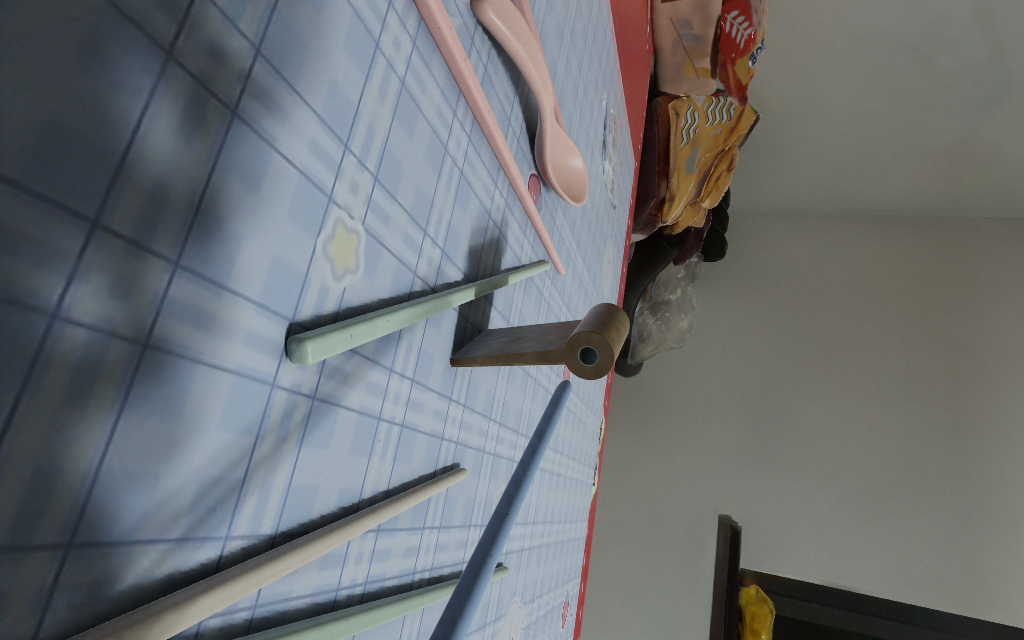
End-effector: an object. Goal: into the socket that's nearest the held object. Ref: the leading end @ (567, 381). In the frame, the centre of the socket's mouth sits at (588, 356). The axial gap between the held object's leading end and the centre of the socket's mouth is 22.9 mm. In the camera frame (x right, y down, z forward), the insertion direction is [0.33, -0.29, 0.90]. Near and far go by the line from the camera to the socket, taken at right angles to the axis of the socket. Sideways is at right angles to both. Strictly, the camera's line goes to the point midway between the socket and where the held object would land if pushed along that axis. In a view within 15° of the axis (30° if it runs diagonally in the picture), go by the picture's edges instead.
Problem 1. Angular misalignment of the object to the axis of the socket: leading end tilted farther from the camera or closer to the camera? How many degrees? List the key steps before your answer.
If it were straight, the object would be seen about 27° from end-on
It's seen about 38° from end-on
Its tail end leans 38 - 27 = 11° farther from the camera, so its leading end points closer to the camera
Answer: Closer, 11°
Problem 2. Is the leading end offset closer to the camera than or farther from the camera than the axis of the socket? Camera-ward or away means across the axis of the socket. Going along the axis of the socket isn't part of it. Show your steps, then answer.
Leading end at (567, 381), socket at (588, 356)
Gap along the axis ≈ 22.9 mm
Pushed straight in, it lands at (582, 357)
Its miss has a component of 4.2 px farther from the camera
Scale that way ≈ 2.41 px/mm
Offset = 4.2 / 2.41 = 1.7 mm
Answer: Farther
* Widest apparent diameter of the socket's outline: 20 px
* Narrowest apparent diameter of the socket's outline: 17 px
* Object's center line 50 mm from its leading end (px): (519, 485)
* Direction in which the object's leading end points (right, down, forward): [0.34, -0.47, 0.81]
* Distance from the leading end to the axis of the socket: 2.3 mm
